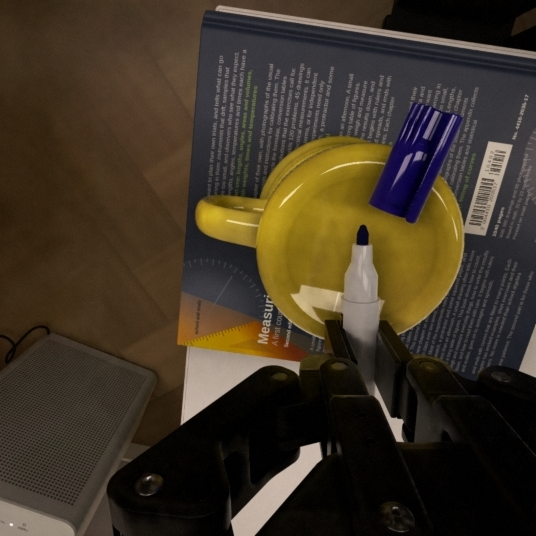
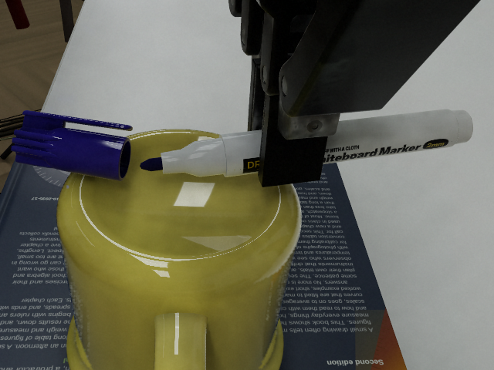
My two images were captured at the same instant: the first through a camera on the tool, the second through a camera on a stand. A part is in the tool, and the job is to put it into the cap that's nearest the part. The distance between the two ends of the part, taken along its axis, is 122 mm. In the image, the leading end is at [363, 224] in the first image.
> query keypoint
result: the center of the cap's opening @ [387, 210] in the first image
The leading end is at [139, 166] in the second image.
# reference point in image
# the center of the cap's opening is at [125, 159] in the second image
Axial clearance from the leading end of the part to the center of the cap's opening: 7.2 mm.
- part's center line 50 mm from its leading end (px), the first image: [358, 349]
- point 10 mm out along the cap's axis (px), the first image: [376, 235]
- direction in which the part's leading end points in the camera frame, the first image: [-0.01, -0.98, -0.22]
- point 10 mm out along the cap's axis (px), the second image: [153, 164]
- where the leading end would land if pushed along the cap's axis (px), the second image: [118, 162]
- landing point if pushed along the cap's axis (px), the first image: [371, 206]

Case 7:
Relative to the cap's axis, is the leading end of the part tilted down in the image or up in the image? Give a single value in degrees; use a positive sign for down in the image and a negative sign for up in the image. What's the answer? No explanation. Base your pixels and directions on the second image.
17

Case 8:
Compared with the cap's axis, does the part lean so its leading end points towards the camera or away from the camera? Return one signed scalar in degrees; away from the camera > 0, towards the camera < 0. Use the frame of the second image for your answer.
-13

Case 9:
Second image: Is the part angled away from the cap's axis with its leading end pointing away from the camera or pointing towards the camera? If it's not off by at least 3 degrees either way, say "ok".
towards

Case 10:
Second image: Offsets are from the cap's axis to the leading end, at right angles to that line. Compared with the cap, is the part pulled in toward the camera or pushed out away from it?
Pulled in

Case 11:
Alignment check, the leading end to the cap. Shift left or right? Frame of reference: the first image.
right

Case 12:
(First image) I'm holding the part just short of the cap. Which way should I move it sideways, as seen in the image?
Right.
